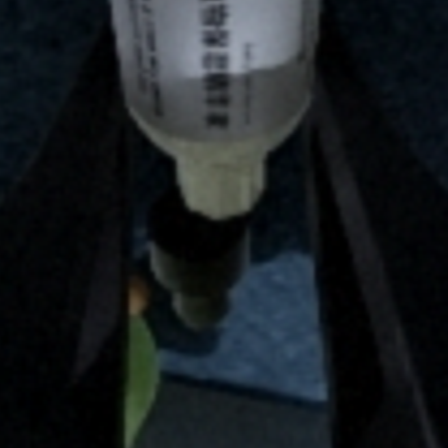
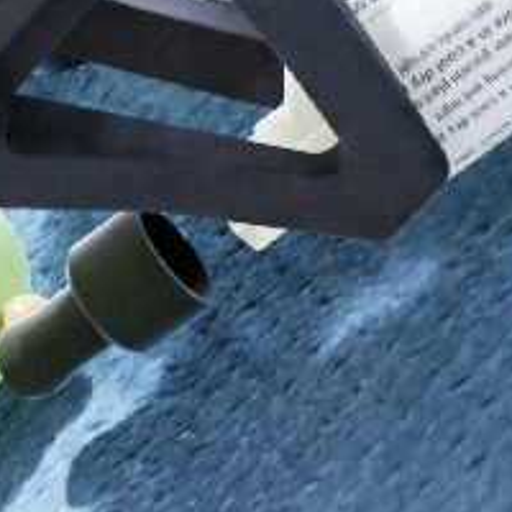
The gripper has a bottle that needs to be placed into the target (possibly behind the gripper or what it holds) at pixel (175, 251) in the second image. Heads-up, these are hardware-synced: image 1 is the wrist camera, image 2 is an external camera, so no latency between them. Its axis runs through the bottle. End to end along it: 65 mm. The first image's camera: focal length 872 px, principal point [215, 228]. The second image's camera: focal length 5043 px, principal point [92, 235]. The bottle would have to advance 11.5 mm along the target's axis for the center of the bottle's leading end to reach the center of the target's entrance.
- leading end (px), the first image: [221, 186]
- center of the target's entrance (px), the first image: [197, 220]
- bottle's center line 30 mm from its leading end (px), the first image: [216, 43]
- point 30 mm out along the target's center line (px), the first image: [188, 95]
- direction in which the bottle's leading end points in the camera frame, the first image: [0.03, 0.63, 0.78]
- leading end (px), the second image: [233, 209]
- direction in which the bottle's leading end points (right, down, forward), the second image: [-0.77, 0.57, 0.29]
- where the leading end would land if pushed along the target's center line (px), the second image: [168, 258]
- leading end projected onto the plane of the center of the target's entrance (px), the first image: [222, 229]
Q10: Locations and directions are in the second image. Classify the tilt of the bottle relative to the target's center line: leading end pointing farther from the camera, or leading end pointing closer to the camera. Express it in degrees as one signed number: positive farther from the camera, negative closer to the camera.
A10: 0
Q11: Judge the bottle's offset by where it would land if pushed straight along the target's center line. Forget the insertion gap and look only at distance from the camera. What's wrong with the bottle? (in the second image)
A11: Too close to the camera.
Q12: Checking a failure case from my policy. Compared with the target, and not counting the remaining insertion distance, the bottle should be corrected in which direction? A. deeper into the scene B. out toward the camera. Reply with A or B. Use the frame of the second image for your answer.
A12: A
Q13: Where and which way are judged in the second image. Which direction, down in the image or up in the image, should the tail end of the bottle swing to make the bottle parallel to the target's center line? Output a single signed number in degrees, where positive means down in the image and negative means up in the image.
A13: -1
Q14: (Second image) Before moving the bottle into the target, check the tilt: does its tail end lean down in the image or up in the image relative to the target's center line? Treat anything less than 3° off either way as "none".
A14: none
